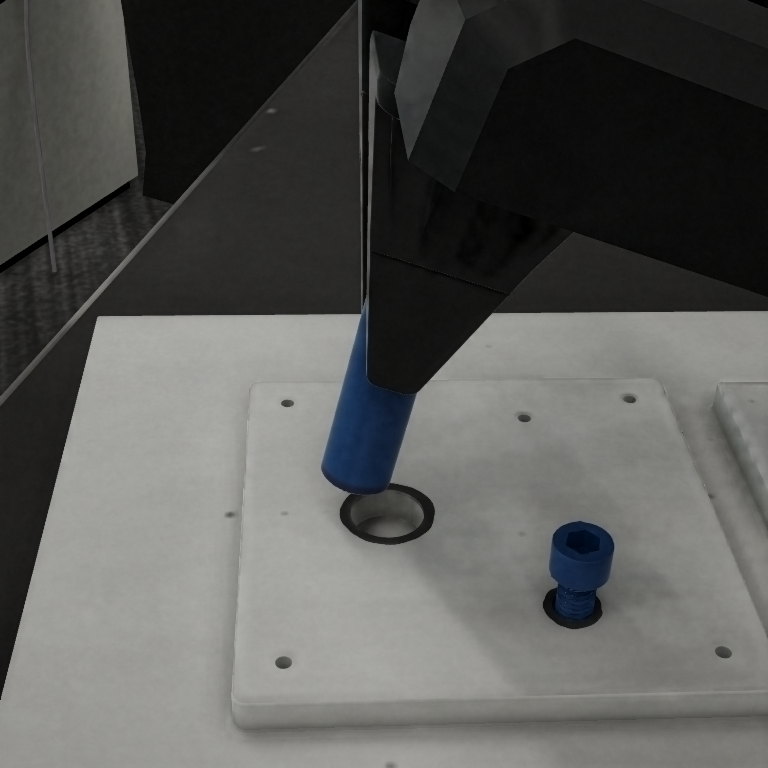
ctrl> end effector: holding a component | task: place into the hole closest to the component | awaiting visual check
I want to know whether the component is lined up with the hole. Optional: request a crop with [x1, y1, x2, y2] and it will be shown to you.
[220, 370, 450, 600]
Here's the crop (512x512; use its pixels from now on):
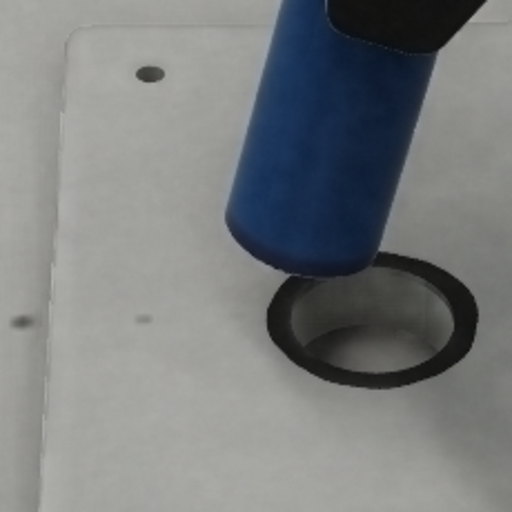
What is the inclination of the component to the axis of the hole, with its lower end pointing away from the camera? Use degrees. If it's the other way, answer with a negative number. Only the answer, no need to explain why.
-5
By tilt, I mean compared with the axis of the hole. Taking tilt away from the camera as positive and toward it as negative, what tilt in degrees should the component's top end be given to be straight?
-5°
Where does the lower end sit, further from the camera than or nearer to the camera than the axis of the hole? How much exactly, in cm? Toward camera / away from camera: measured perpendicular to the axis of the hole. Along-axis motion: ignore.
nearer, 0.25 cm
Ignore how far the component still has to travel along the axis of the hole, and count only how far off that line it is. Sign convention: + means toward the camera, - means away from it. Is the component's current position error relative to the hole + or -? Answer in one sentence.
The error is +.
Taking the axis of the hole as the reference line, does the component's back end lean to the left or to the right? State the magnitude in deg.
right, 13°
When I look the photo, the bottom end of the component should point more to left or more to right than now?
right
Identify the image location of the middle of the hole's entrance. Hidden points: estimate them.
(372, 318)
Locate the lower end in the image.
(300, 233)
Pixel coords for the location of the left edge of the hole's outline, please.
(289, 316)
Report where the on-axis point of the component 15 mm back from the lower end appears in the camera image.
(336, 110)
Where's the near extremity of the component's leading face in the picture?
(300, 279)
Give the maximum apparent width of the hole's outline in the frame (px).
164 px
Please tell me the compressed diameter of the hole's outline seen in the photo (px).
106 px
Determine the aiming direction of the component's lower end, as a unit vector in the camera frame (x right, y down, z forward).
[-0.25, 0.84, 0.48]
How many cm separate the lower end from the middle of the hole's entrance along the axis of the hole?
1.30 cm
